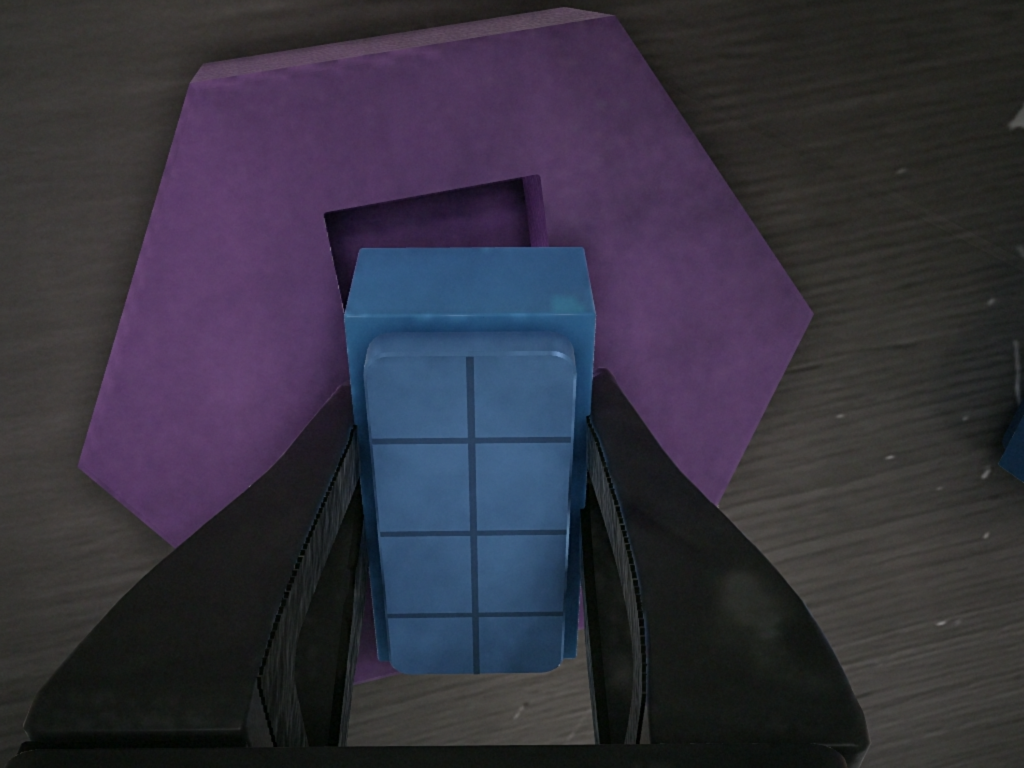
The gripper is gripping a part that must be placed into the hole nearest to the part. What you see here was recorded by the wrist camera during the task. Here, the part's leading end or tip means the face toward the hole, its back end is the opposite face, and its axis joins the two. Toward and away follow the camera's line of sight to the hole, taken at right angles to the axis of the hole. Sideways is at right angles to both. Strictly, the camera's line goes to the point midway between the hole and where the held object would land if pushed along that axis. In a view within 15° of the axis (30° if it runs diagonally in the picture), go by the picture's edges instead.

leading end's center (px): (475, 429)
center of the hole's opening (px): (465, 387)
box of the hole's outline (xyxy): [322, 173, 583, 575]
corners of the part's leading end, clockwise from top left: (358, 247), (584, 246), (568, 574), (387, 577)
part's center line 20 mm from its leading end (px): (474, 512)
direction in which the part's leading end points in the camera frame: [-0.02, -0.55, 0.83]
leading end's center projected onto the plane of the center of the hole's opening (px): (465, 405)
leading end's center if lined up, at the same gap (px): (475, 410)
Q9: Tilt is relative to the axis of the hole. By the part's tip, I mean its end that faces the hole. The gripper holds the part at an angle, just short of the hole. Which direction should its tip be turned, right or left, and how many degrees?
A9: Left, 13.8 degrees
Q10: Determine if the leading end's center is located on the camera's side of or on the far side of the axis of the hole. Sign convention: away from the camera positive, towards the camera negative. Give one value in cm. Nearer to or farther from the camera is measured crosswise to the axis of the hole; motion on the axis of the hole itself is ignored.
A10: 0.3
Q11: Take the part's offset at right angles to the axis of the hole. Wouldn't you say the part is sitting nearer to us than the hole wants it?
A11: No
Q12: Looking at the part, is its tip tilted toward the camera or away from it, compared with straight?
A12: toward
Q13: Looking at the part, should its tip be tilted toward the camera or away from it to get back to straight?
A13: away
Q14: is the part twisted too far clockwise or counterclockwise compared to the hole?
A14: clockwise
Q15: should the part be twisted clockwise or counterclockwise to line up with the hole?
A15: counterclockwise
